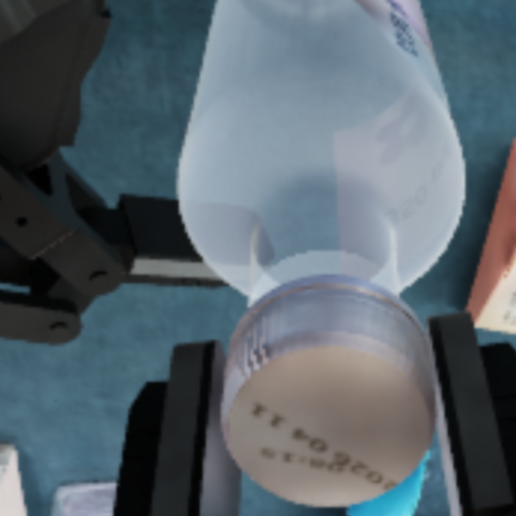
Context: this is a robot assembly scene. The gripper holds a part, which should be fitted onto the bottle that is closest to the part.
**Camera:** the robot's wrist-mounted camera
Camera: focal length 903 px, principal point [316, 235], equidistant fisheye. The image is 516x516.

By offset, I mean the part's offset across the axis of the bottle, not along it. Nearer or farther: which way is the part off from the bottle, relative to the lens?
Farther
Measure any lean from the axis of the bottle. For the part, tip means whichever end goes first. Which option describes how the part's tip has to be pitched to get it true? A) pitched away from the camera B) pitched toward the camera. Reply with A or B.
B
